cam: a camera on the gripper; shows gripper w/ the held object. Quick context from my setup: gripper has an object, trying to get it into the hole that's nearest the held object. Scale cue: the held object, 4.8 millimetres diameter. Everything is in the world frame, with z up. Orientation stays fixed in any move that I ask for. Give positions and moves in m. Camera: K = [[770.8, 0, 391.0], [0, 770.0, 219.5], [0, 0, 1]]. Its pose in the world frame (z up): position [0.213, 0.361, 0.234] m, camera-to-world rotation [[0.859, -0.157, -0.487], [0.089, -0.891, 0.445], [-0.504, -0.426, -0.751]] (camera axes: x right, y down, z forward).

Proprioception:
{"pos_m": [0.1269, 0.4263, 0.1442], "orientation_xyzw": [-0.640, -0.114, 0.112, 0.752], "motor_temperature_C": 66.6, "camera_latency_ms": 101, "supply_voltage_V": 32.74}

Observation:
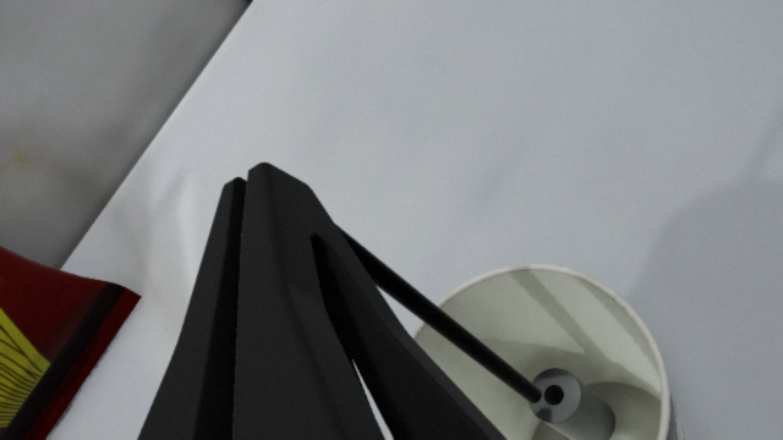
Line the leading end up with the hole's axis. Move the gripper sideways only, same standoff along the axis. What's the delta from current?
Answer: [0.0020, 0.0027, 0.0000]
